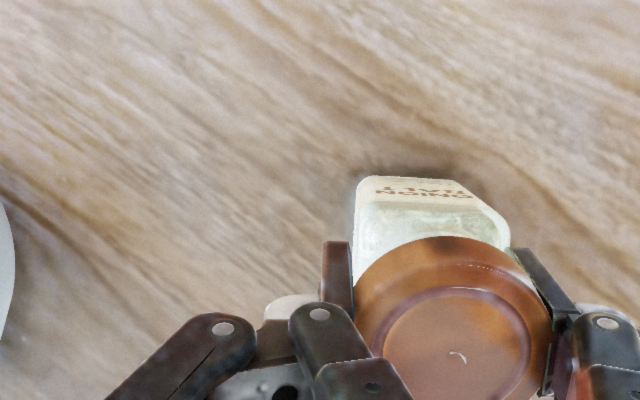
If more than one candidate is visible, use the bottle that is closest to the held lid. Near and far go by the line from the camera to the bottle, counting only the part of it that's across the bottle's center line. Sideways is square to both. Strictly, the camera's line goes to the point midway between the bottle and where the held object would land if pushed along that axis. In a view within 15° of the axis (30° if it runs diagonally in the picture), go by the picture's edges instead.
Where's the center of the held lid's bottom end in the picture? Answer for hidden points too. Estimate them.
x=441, y=322
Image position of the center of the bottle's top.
x=437, y=308
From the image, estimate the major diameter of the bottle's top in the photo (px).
159 px
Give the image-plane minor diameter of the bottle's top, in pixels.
151 px
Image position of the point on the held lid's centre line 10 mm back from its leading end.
x=448, y=348
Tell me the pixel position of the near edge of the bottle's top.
x=409, y=235
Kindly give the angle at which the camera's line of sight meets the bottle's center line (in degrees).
19 deg
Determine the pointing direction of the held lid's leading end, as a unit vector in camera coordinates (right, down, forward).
[0.01, -0.39, 0.92]
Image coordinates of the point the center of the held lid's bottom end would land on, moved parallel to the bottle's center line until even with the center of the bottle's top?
x=436, y=310
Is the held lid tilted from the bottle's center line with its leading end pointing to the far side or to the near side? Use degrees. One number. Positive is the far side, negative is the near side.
-15
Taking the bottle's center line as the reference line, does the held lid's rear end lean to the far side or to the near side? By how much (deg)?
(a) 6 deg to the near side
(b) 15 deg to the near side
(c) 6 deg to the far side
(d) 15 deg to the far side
d
